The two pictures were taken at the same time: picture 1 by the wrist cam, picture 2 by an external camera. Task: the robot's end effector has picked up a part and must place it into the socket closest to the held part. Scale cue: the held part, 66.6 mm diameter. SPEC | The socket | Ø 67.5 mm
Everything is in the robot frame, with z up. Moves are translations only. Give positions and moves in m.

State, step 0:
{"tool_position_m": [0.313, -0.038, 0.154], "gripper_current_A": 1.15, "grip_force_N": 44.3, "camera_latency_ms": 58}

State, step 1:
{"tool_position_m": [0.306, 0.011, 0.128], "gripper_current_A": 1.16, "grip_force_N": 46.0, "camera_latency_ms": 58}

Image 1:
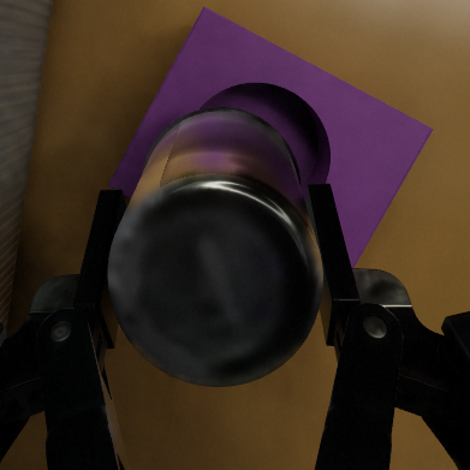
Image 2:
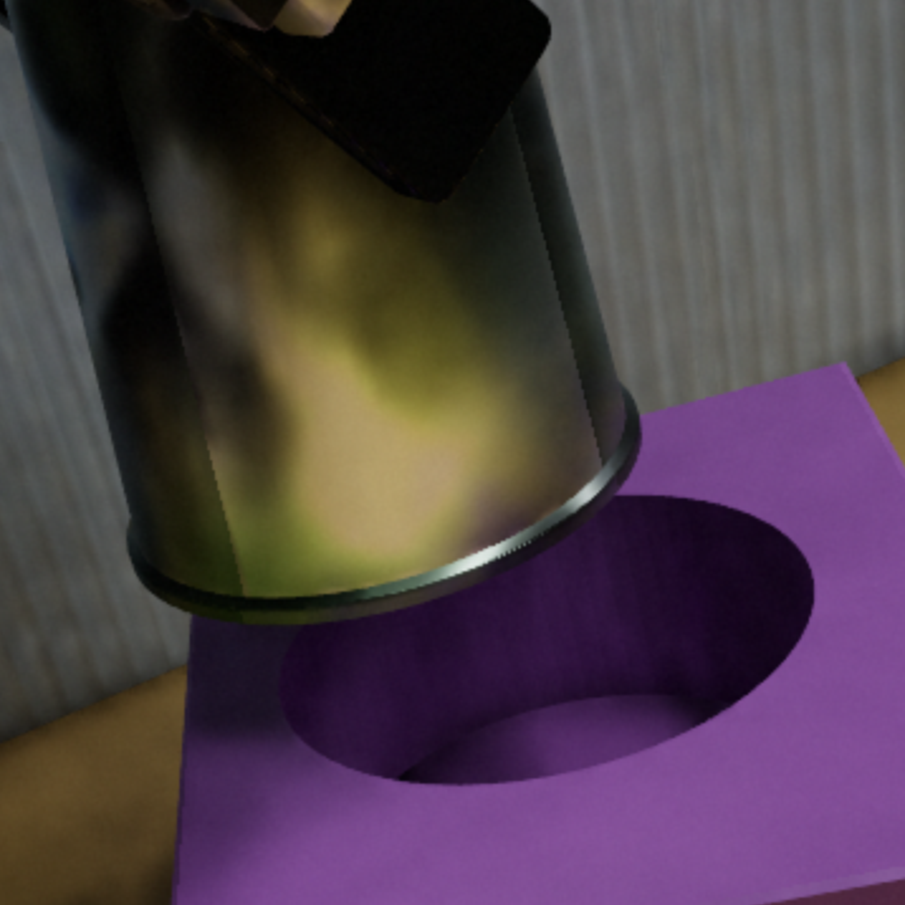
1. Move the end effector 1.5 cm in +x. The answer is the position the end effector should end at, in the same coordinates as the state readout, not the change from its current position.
[0.321, 0.011, 0.128]
